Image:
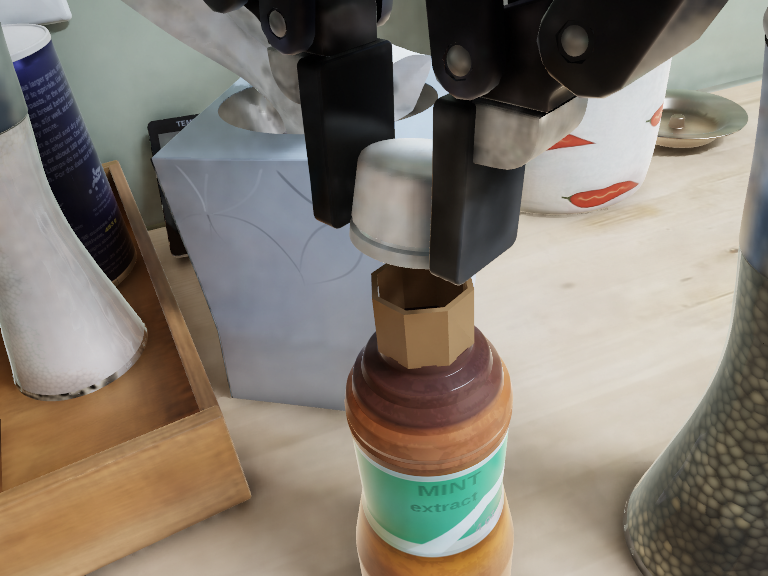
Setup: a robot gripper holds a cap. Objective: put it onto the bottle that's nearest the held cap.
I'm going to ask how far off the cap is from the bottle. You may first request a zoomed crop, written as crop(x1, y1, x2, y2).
crop(320, 90, 600, 370)
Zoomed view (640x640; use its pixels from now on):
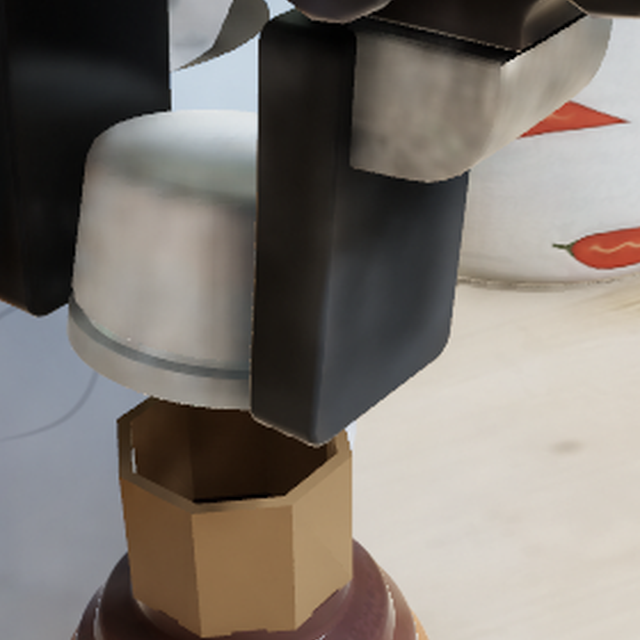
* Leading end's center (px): x=219, y=339
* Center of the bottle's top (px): x=231, y=436
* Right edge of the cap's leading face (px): x=370, y=349
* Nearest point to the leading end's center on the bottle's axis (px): x=226, y=362
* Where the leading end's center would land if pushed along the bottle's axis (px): x=223, y=412
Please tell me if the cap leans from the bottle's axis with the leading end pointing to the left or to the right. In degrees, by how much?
Left, 9°
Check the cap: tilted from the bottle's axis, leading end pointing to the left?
Yes
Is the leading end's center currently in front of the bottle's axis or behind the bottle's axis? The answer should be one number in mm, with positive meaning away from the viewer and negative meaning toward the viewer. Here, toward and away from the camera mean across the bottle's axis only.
4
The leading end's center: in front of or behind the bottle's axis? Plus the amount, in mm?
Behind, 4 mm
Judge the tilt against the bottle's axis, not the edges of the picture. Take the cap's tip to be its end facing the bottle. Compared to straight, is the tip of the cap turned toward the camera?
Yes
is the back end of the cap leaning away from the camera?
yes
